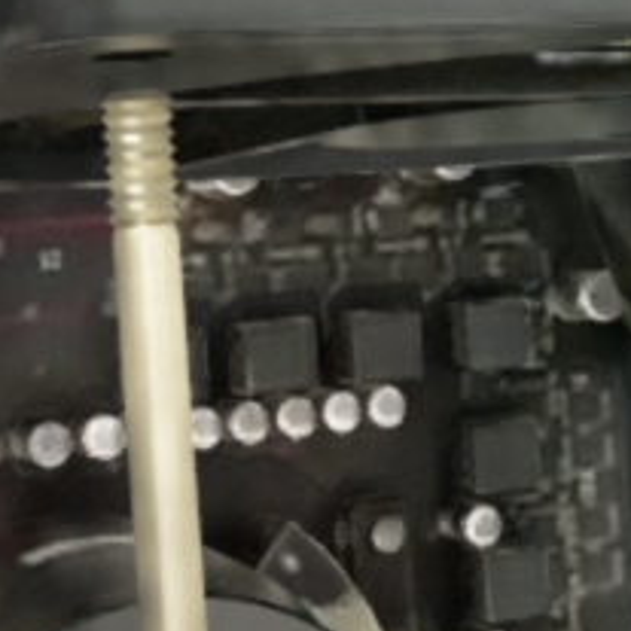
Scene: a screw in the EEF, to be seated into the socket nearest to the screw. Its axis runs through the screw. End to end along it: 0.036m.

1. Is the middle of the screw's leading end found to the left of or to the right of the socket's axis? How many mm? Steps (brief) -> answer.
Leading end at (135, 91), socket at (133, 55)
Gap along the axis ≈ 1.9 mm
Pushed straight in, it lands at (132, 51)
Its miss has a component of 1.0 px to the left
Scale that way ≈ 20.57 px/mm
Offset = 1.0 / 20.57 = 0.0 mm
Answer: 0.0 mm

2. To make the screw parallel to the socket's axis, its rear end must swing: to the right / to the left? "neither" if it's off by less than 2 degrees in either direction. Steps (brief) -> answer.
Leading end at (135, 91)
20 mm back along its center line: (164, 501)
If it were straight, that would be at (166, 505)
The difference has a component of 1.1 px to the left
At about 20.76 px/mm, that's 1.1 / 20.76 = 0.1 mm
Its rear end leans asin(0.1 / 20) = 0° that way
Answer: neither

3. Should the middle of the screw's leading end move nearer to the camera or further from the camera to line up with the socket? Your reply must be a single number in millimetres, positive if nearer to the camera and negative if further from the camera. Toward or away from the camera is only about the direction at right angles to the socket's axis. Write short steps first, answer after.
Leading end at (135, 91), socket at (133, 55)
Gap along the axis ≈ 1.9 mm
Pushed straight in, it lands at (132, 51)
Its miss has a component of 4.0 px nearer to the camera
Scale that way ≈ 2.33 px/mm
Offset = 4.0 / 2.33 = 1.7 mm
Answer: -1.7
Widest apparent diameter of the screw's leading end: 71 px
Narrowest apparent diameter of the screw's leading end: 3 px
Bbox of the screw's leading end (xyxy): [99, 88, 170, 93]
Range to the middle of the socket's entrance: 8.6 cm
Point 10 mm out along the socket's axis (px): (148, 257)
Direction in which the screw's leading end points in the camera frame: [-0.07, -1.00, -0.04]
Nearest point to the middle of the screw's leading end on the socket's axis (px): (136, 94)
